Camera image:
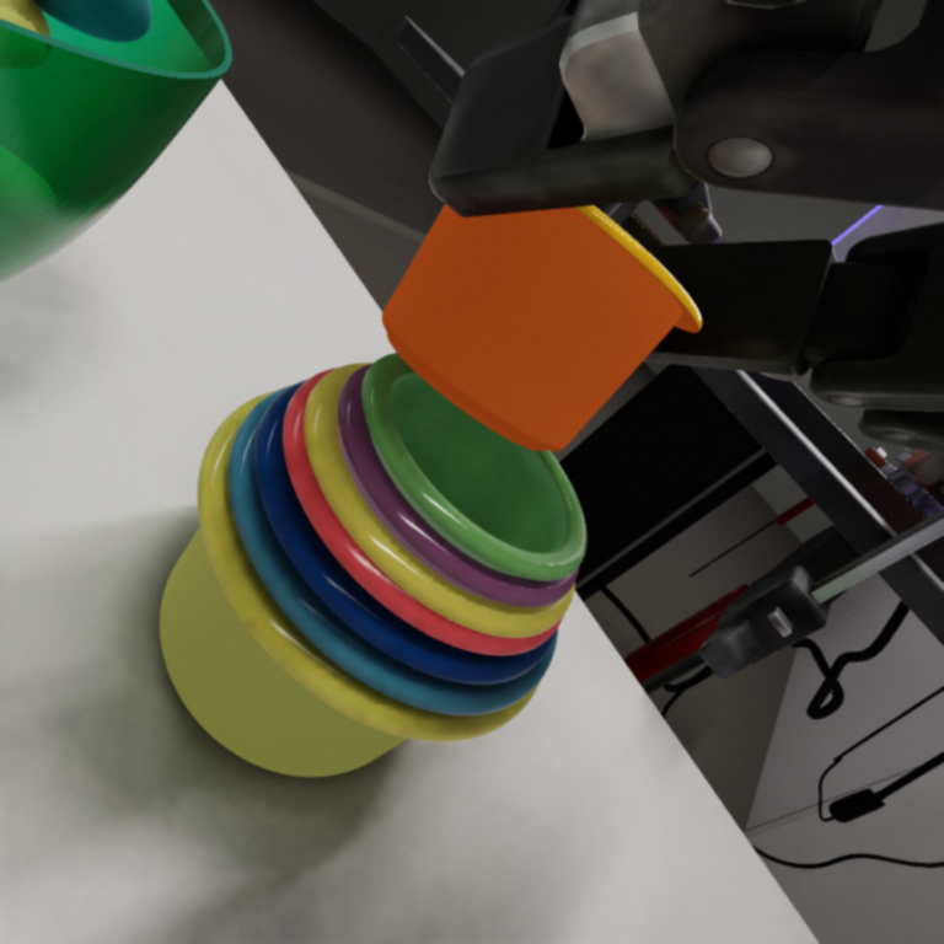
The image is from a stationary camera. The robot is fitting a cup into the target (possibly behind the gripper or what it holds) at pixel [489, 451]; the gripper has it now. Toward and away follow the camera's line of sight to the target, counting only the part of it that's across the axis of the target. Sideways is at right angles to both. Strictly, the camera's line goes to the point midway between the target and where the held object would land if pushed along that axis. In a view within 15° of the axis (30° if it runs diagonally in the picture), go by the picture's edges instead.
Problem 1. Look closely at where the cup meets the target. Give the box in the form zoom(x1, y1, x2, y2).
zoom(190, 150, 720, 680)
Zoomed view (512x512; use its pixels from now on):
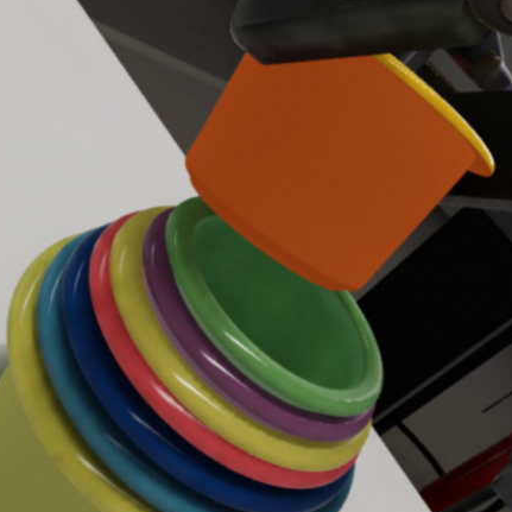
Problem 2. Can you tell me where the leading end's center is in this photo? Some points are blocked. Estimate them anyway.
[269, 231]
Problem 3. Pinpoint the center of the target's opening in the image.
[289, 291]
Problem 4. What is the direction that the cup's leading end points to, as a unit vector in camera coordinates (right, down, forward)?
[-0.58, 0.76, 0.29]
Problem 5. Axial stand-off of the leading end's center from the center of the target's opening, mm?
6 mm
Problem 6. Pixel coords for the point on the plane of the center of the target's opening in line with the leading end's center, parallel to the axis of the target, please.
[251, 251]
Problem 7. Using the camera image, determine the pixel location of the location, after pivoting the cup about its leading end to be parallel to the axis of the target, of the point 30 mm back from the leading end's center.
[380, 111]
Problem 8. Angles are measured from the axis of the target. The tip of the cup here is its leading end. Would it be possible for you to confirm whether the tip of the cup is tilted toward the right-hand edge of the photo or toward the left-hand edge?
It is tilted toward the right-hand edge.
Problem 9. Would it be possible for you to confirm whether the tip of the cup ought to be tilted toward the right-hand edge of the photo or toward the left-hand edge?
It ought to be tilted toward the left-hand edge.
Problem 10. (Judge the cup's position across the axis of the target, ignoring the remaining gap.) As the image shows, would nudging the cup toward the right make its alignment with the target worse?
No
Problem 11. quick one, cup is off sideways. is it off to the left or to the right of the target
to the left
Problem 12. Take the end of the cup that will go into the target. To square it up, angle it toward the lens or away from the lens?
Away from the lens
